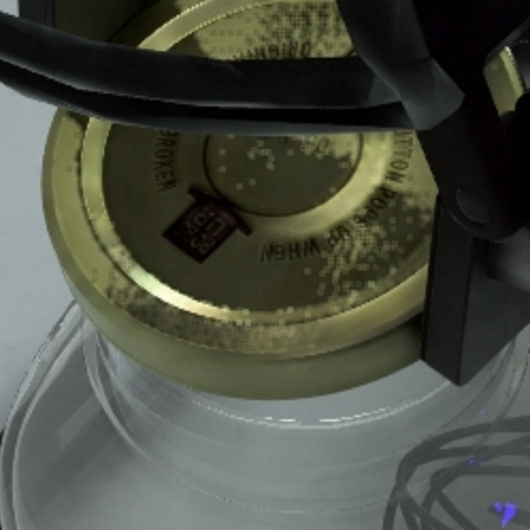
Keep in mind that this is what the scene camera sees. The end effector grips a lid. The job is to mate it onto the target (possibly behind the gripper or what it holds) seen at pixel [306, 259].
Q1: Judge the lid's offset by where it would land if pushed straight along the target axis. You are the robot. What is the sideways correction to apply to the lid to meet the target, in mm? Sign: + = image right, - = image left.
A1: +1.7 mm
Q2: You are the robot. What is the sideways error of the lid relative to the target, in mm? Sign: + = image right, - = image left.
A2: -1.7 mm
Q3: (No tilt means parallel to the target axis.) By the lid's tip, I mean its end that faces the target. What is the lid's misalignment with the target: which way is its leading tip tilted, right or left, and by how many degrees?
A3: Right, 10 degrees
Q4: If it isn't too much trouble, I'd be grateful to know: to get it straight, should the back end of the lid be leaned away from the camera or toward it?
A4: Away
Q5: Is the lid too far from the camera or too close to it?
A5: Too far from the camera, by 4.5 mm.
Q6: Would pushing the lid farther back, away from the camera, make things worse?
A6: Yes
